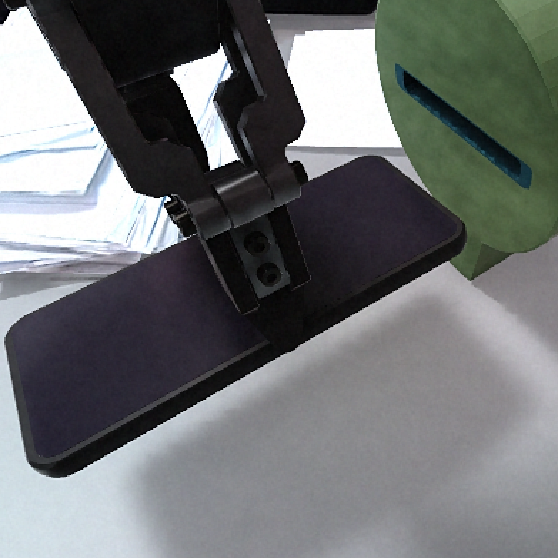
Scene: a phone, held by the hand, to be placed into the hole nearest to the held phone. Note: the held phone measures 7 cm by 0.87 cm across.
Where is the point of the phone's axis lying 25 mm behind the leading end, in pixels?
[367, 221]

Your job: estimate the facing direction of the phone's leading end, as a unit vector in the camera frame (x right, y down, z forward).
[0.82, -0.48, 0.31]

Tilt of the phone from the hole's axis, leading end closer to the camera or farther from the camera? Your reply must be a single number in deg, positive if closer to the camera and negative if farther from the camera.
0.9

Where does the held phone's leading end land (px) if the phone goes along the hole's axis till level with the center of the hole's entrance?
[464, 169]

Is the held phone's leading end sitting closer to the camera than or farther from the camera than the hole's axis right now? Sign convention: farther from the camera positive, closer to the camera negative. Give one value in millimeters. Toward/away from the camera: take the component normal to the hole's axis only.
10.9

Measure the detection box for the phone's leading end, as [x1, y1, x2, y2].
[380, 151, 471, 240]

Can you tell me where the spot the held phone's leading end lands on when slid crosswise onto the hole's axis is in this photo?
[411, 146]

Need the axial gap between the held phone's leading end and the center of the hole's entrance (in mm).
21.3

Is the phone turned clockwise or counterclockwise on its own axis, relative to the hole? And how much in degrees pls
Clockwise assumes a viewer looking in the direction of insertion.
8.6° counterclockwise

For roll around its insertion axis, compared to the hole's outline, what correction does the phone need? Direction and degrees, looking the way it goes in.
Clockwise 8.6°

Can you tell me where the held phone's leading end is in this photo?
[422, 192]

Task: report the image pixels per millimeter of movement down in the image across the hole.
2.7

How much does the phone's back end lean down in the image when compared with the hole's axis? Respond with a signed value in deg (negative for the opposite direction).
-1.4

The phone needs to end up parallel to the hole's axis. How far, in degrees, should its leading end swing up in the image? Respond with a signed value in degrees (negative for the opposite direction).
1.4

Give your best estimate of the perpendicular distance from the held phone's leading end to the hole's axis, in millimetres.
20.3
